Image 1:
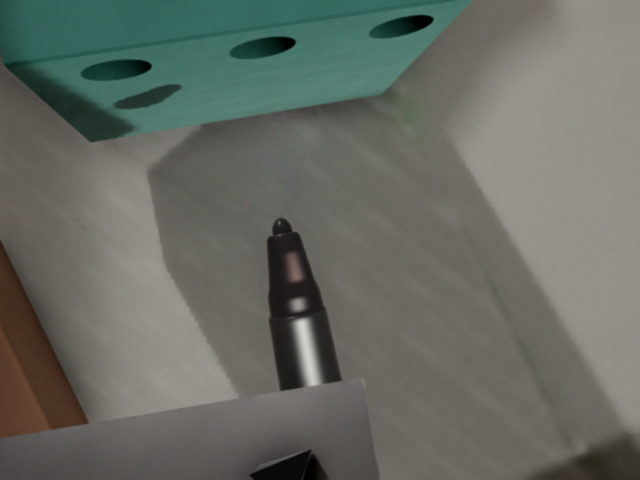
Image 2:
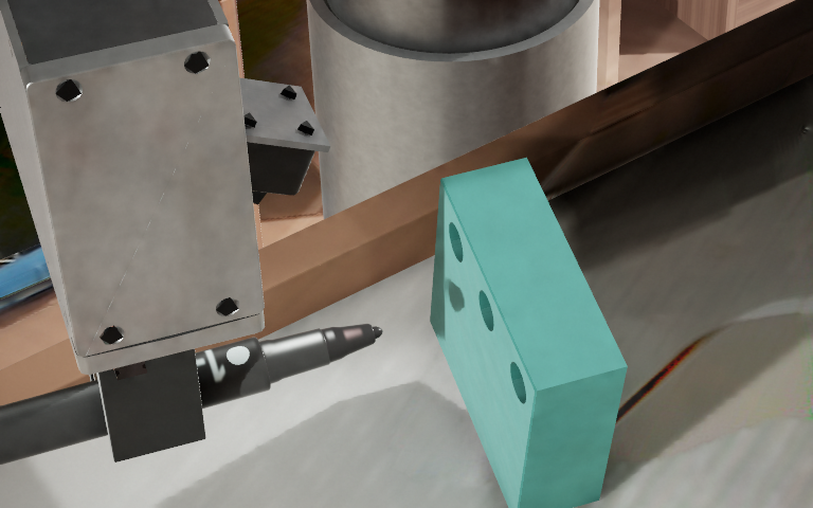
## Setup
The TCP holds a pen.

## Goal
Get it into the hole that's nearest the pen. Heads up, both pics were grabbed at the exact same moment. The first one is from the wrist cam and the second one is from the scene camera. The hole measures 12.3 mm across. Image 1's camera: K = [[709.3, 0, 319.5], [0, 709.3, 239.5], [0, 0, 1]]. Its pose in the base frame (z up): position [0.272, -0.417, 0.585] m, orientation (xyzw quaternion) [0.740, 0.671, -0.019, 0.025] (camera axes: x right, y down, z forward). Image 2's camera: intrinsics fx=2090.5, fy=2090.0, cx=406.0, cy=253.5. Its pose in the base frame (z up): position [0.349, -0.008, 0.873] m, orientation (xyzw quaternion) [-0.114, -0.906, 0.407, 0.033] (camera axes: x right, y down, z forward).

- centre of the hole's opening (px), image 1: (262, 48)
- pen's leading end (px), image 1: (279, 217)
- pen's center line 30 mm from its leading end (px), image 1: (310, 379)
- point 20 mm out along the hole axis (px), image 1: (283, 156)
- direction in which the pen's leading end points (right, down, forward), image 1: [-0.18, -0.98, -0.03]
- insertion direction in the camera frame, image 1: [-0.19, -0.98, 0.00]
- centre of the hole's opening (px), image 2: (486, 310)
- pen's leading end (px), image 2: (382, 330)
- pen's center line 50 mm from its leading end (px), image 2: (214, 376)
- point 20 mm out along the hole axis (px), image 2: (420, 327)
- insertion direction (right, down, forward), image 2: [0.95, -0.24, 0.22]
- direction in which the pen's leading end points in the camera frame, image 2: [0.95, -0.25, 0.19]
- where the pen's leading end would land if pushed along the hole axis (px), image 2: (483, 304)
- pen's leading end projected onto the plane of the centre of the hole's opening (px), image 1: (247, 51)
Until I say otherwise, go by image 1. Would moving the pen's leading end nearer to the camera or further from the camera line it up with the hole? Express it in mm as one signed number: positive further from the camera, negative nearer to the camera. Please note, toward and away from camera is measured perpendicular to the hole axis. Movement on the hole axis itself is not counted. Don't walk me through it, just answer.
-0.2
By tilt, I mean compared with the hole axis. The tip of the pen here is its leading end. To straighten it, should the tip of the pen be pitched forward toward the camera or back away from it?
The tip should be pitched back away from the camera.
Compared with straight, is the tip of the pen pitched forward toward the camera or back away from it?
The tip is pitched forward toward the camera.
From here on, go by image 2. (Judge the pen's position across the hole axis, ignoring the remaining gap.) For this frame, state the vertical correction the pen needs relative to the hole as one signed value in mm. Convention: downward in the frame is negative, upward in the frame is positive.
-2.0 mm
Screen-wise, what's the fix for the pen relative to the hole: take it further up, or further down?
Take it further down on the screen.
